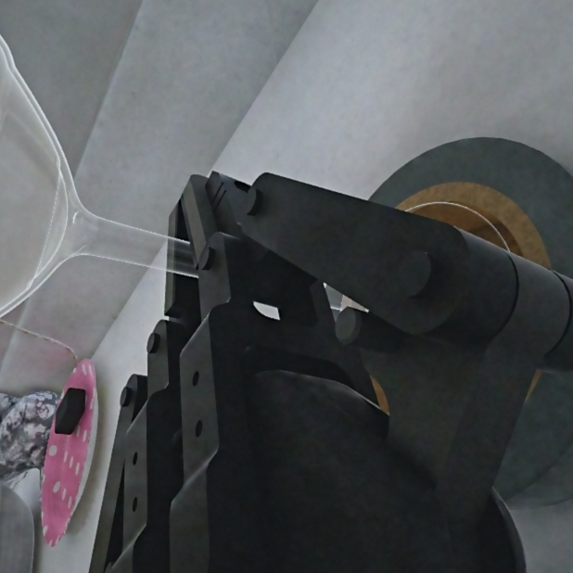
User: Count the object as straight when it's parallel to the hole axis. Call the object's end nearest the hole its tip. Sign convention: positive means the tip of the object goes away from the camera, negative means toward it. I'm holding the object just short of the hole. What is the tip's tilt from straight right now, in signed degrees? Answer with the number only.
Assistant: 2
